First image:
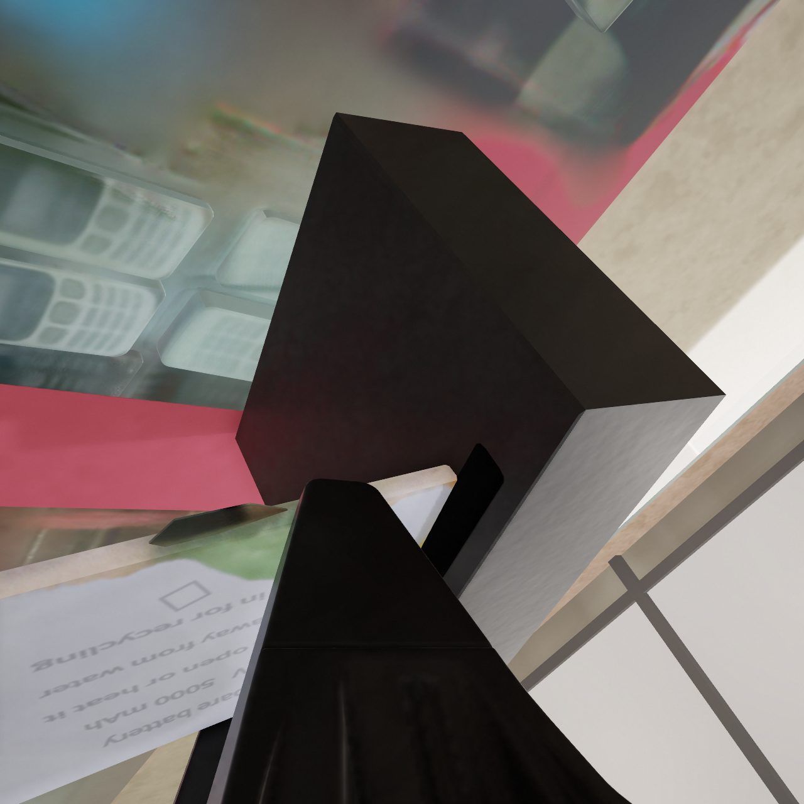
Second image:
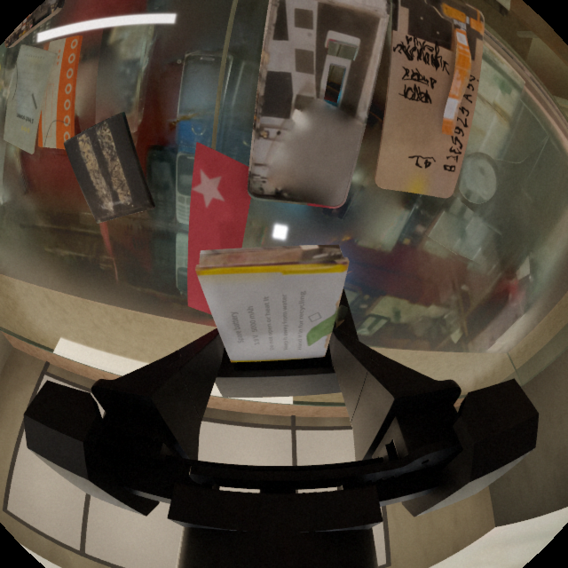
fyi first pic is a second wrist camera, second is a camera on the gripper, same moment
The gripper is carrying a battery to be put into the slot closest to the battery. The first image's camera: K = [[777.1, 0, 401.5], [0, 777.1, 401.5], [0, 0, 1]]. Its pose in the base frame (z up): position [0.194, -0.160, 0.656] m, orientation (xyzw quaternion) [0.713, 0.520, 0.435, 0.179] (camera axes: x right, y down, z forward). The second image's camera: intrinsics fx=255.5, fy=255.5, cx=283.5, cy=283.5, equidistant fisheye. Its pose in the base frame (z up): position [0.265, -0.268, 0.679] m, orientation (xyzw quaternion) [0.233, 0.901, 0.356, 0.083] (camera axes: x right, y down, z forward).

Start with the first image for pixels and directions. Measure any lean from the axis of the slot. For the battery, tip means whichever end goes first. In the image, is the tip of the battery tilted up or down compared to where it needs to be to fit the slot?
up
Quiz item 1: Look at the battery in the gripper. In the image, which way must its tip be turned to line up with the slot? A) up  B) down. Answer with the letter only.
B
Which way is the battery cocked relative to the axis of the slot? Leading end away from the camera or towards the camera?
away
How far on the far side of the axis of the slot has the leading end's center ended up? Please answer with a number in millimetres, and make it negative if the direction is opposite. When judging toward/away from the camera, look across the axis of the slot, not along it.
5.3
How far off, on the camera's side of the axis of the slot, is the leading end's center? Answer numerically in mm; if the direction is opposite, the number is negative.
-5.3
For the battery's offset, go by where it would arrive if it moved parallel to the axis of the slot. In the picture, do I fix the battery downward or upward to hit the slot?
Fix it downward in the picture.
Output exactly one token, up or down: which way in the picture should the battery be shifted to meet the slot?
down
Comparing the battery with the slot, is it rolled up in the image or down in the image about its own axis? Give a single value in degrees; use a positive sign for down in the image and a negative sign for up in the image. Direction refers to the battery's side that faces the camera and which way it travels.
-1
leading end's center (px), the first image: [399, 576]
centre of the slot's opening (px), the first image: [422, 574]
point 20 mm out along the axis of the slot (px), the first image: [329, 596]
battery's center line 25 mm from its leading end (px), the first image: [285, 613]
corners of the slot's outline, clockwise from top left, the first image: [479, 439], [506, 477], [376, 682], [359, 646]
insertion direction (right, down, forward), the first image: [0.83, -0.07, 0.56]
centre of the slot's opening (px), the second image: [284, 363]
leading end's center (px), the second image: [277, 358]
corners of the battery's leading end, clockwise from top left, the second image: [232, 357], [322, 352], [323, 358], [232, 362]
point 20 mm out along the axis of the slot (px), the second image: [284, 346]
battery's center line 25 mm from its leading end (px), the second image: [276, 338]
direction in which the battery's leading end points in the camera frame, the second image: [0.01, 0.68, 0.74]
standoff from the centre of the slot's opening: 1.7 mm
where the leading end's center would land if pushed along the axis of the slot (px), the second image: [277, 359]
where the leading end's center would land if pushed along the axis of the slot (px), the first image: [406, 574]
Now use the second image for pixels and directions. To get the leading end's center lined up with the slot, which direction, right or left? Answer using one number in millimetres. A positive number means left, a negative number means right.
-4.3
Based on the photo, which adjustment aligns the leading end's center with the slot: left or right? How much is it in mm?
4.3 mm right
